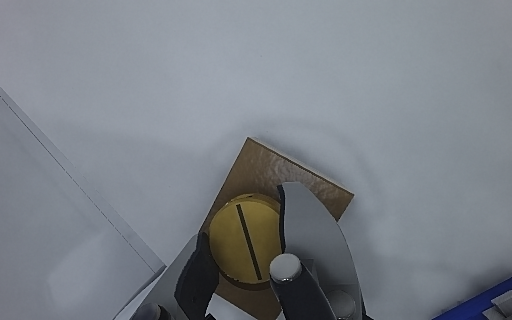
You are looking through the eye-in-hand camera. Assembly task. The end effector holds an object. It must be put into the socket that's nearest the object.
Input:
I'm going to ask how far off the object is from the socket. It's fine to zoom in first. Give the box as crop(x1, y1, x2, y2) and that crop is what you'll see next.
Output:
crop(140, 50, 410, 320)
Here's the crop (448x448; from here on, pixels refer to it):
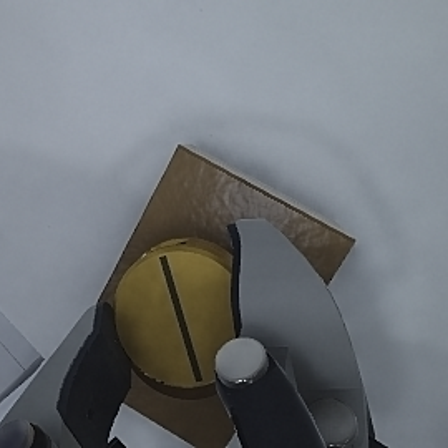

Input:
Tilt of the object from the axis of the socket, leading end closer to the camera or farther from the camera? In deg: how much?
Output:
4 degrees farther

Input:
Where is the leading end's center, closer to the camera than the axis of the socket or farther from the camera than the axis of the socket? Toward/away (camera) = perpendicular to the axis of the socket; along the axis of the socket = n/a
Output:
Closer
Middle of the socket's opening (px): (183, 337)
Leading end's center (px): (188, 299)
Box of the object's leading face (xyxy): [127, 236, 252, 360]
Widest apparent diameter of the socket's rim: 134 px
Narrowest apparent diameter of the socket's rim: 122 px
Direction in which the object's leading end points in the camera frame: [0.12, -0.04, 0.99]
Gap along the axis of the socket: 0.87 cm
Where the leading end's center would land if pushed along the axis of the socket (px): (192, 288)
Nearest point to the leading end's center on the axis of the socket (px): (179, 350)
